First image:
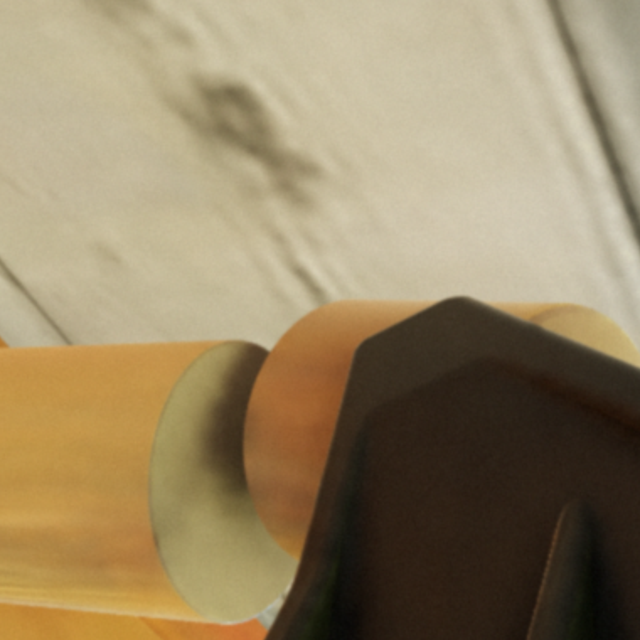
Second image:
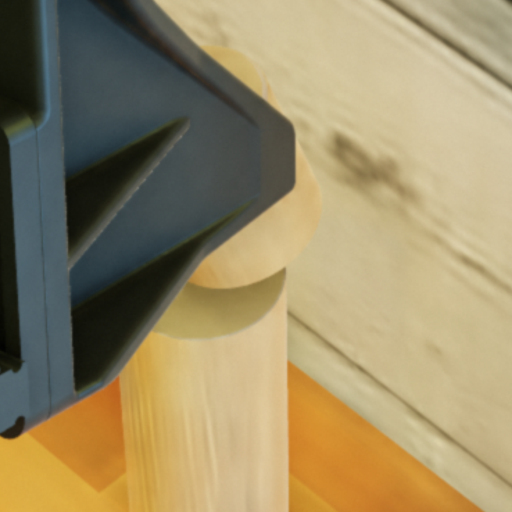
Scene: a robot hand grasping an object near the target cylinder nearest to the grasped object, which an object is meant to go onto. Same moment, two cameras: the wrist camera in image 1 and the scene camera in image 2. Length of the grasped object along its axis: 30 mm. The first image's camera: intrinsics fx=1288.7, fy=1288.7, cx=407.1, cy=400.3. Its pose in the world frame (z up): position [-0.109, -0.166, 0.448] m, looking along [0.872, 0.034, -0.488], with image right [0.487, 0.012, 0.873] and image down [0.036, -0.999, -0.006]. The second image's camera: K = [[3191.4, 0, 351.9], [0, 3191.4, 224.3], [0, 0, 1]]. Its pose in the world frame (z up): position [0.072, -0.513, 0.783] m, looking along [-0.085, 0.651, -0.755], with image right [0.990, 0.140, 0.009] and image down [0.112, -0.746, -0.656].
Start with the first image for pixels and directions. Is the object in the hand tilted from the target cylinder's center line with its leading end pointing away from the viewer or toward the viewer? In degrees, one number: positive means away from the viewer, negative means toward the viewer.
17
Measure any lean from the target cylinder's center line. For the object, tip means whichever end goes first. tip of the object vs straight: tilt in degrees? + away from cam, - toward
+17°
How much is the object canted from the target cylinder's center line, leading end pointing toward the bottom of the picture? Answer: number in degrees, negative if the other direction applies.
-5
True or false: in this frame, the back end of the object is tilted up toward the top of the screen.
False
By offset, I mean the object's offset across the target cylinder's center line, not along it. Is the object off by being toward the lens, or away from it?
Away from the lens, 6.5 mm.
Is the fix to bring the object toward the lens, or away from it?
Toward the lens, 6.5 mm.
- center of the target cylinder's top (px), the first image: (243, 481)
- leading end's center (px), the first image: (353, 436)
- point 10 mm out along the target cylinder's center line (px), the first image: (324, 483)
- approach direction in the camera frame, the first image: [-0.87, 0.01, 0.49]
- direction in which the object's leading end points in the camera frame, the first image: [-0.69, -0.07, 0.72]
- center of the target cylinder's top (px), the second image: (199, 272)
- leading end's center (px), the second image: (240, 219)
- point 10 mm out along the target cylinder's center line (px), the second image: (197, 233)
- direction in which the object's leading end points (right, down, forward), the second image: [0.29, 0.59, 0.75]
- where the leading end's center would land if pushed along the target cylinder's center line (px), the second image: (241, 255)
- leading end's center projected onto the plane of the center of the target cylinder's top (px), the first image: (280, 435)
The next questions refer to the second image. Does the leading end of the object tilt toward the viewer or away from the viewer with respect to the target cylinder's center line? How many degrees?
away, 2°
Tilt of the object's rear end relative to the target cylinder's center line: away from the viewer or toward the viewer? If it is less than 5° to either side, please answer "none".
none
